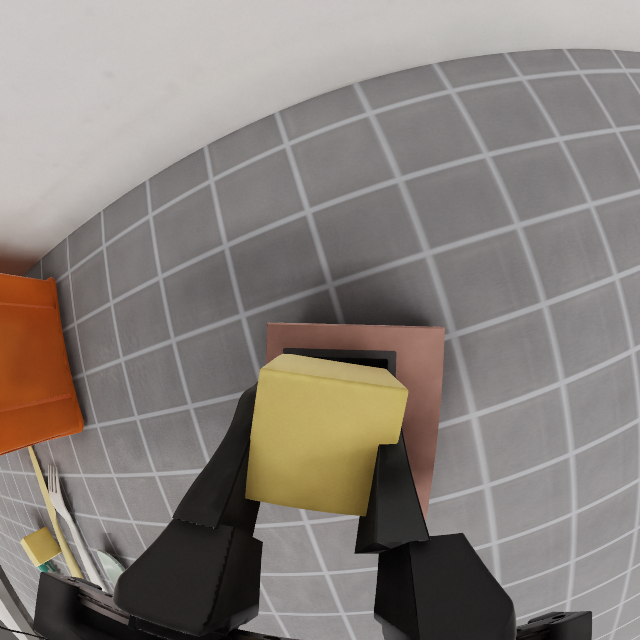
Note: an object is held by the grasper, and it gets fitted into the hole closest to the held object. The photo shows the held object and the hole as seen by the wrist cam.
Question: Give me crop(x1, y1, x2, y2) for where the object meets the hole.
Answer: crop(230, 290, 450, 510)
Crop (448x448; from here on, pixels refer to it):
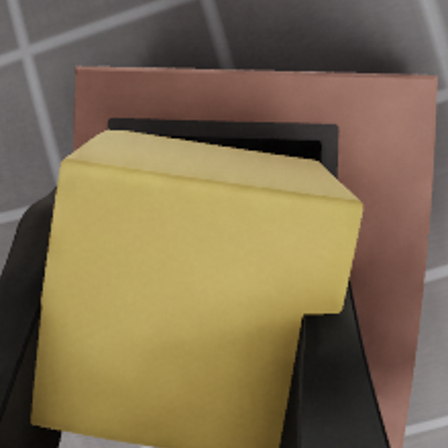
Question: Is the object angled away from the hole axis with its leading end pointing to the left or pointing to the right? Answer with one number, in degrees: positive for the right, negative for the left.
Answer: -12
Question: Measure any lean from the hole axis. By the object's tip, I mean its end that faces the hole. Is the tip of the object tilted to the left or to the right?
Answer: The tip is tilted to the left.
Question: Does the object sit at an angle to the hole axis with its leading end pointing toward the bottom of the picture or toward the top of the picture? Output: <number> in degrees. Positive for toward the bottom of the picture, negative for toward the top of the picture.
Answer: 0
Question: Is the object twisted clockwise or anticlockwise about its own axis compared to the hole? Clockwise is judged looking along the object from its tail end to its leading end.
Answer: clockwise
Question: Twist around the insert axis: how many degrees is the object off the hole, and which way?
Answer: 8°, clockwise
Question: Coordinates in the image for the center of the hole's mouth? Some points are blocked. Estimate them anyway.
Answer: [215, 237]
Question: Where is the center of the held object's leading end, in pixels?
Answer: [195, 247]
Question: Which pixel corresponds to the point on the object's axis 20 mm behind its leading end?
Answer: [190, 286]
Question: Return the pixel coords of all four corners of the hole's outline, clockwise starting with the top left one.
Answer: [121, 131], [322, 140], [310, 339], [119, 319]
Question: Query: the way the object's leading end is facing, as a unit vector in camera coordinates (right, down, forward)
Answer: [0.05, 0.01, 1.00]
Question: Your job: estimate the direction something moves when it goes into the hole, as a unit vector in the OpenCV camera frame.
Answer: [0.24, 0.01, 0.97]
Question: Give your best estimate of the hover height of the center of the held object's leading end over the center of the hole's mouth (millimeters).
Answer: 8.9
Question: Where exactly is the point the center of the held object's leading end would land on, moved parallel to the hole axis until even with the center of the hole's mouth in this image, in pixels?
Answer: [206, 234]
